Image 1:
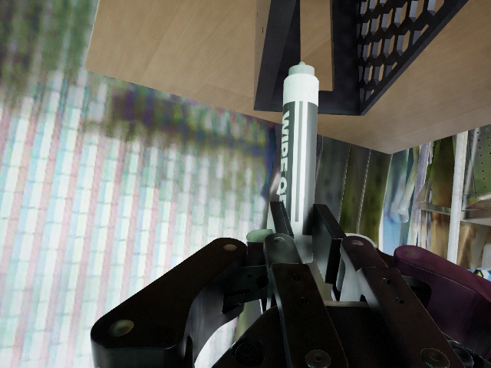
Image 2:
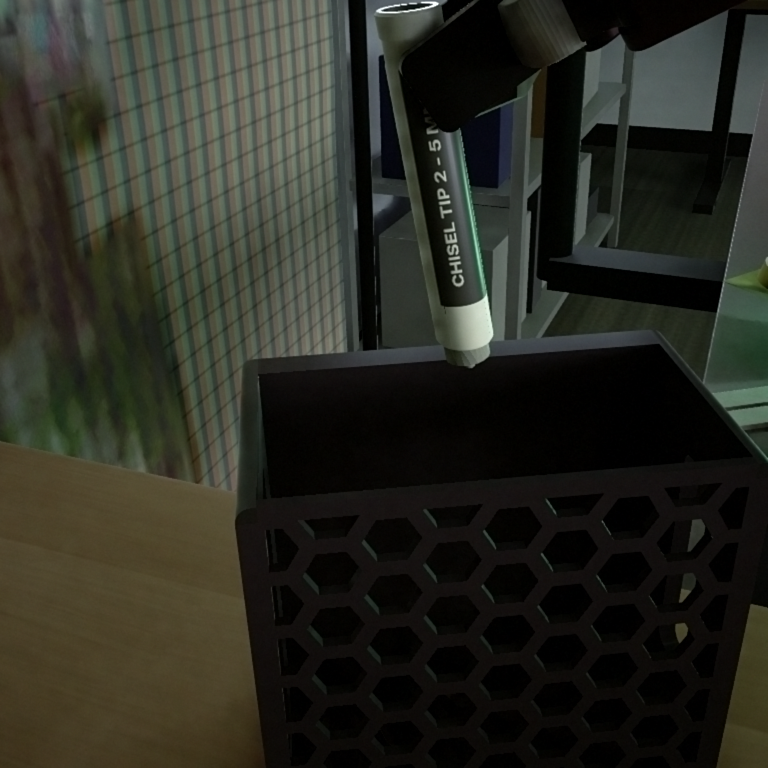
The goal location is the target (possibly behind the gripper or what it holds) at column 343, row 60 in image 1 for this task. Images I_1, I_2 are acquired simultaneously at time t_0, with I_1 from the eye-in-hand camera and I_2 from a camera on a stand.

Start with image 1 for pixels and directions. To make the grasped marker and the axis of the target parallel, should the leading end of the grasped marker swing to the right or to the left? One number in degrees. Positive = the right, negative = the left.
-3

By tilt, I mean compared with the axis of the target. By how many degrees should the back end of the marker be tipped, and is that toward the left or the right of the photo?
3°, toward the right.

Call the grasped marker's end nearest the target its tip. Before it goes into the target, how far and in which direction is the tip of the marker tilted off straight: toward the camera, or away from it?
9° toward the camera

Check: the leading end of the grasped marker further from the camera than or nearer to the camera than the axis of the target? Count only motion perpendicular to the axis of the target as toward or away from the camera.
nearer

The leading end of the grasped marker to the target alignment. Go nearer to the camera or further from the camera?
further
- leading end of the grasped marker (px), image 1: [301, 61]
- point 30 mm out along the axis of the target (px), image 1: [345, 113]
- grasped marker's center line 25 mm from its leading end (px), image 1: [300, 109]
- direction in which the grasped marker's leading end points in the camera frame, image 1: [0.05, -1.00, 0.08]
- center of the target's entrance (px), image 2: [483, 411]
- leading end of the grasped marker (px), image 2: [469, 367]
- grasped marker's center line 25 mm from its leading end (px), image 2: [457, 291]
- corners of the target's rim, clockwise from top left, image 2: [257, 373], [659, 343], [754, 457], [255, 500]
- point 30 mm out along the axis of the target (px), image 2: [486, 313]
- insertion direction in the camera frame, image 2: [0.03, 0.88, 0.48]
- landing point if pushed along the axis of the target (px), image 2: [469, 374]
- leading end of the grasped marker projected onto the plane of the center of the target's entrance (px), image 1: [301, 57]

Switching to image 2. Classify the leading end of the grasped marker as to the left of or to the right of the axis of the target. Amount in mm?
4 mm left

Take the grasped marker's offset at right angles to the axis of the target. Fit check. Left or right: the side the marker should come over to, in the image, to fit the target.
Right

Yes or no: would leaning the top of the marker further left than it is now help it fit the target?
no

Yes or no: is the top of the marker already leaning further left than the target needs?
yes
